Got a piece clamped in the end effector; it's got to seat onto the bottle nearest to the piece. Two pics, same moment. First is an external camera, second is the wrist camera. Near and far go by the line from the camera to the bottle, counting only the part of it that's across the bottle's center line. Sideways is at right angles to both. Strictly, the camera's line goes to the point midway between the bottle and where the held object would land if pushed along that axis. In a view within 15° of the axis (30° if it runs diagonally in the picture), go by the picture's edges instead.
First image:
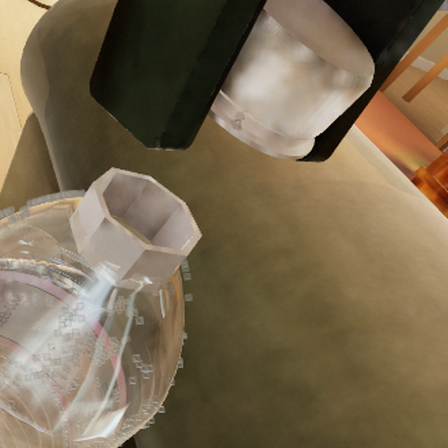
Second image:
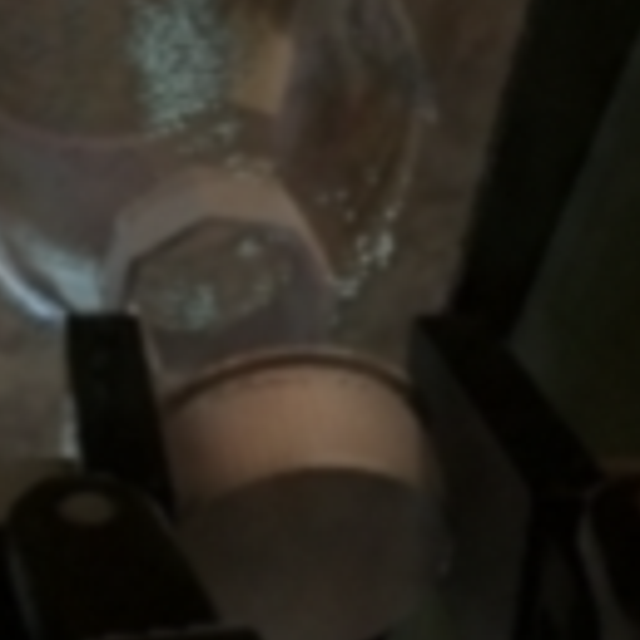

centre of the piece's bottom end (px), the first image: (238, 91)
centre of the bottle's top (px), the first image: (147, 209)
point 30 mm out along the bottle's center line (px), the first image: (249, 76)
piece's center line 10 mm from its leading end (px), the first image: (287, 39)
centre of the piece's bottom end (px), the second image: (276, 461)
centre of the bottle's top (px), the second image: (222, 311)
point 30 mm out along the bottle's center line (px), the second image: (276, 484)
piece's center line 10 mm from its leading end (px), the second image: (298, 538)
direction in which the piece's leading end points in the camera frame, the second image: [-0.07, -0.64, 0.76]
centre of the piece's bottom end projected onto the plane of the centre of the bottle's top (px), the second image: (227, 307)
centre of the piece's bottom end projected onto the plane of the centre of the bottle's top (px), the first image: (148, 208)
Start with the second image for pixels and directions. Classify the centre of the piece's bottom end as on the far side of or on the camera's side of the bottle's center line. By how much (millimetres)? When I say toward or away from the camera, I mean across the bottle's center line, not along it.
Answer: camera's side, 0.2 mm
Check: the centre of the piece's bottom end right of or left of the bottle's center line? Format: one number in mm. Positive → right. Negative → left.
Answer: 0.6
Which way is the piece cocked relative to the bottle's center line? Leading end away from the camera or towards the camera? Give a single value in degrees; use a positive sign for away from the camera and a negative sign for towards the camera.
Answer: -7
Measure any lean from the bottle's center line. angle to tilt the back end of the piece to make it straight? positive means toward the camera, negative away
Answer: +7°
